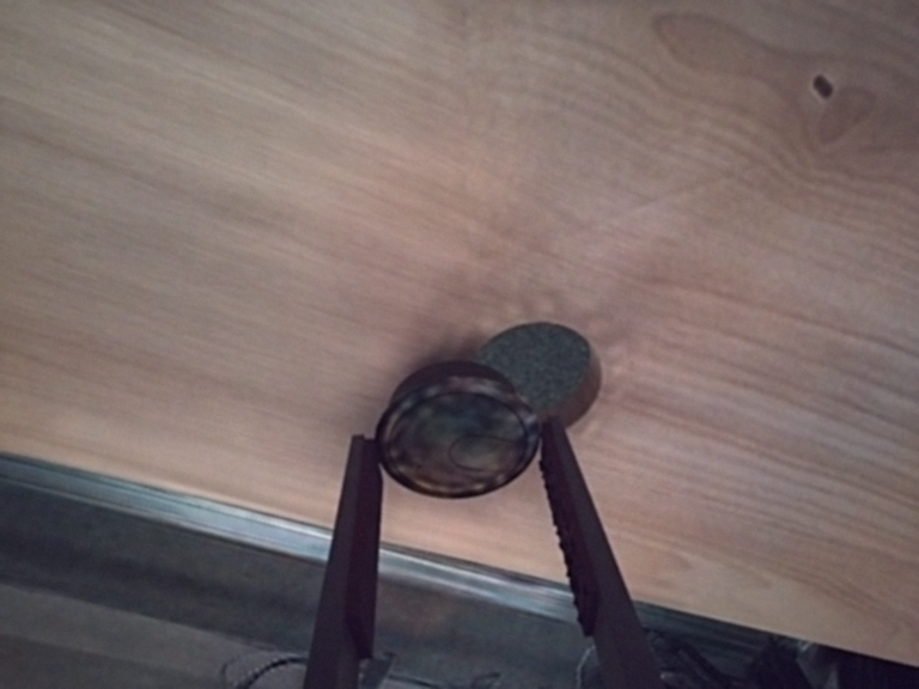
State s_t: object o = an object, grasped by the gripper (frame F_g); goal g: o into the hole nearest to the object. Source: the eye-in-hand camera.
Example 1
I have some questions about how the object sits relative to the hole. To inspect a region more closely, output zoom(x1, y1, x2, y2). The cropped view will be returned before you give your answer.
zoom(290, 180, 790, 680)
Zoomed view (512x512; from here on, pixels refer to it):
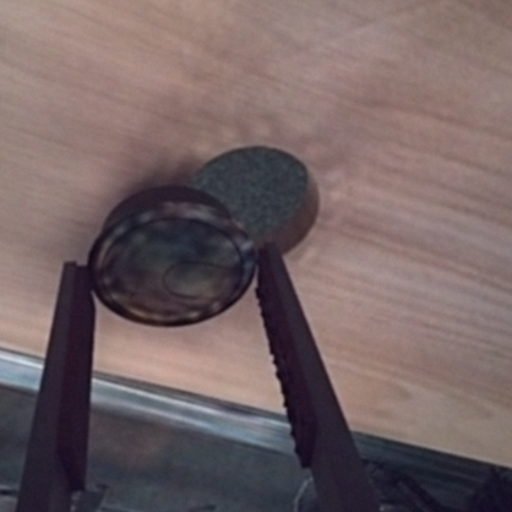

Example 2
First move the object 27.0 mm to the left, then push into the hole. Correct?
No. That move goes the wrong way. Swing the object's tail end 6.5 deg toward the viewer, pivoting on its leading end. Move the object 27.0 mm to the right. Then guide it straight in.
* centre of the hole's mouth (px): [250, 209]
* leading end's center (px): [168, 240]
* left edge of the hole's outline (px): [181, 221]
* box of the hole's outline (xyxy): [181, 147, 319, 265]
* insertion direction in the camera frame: [-0.04, -0.47, 0.88]
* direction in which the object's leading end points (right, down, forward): [-0.06, -0.56, 0.82]
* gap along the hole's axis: 9.4 mm
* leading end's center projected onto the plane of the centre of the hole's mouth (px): [167, 223]
